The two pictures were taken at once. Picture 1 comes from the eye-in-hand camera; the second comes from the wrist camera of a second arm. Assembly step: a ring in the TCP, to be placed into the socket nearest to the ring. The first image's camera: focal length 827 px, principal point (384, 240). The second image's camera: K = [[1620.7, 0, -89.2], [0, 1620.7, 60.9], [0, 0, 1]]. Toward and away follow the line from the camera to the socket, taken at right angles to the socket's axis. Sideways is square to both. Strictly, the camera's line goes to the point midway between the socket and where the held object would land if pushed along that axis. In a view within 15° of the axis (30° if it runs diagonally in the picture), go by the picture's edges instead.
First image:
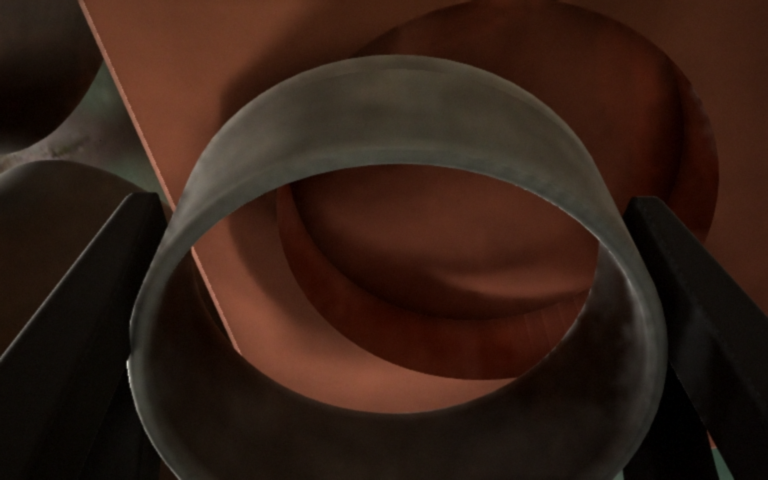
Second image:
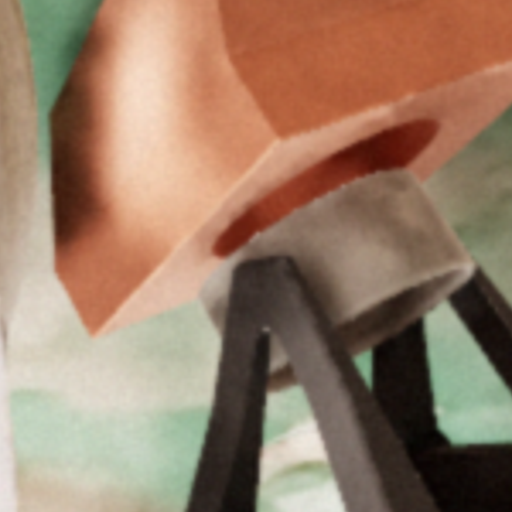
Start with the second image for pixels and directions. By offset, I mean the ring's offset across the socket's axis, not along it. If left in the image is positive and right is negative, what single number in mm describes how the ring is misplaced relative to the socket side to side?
+10 mm

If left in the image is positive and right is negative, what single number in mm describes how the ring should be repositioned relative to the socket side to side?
-10 mm

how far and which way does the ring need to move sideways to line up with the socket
10 mm right

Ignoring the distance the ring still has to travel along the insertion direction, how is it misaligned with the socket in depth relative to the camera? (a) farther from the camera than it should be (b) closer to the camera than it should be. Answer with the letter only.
b
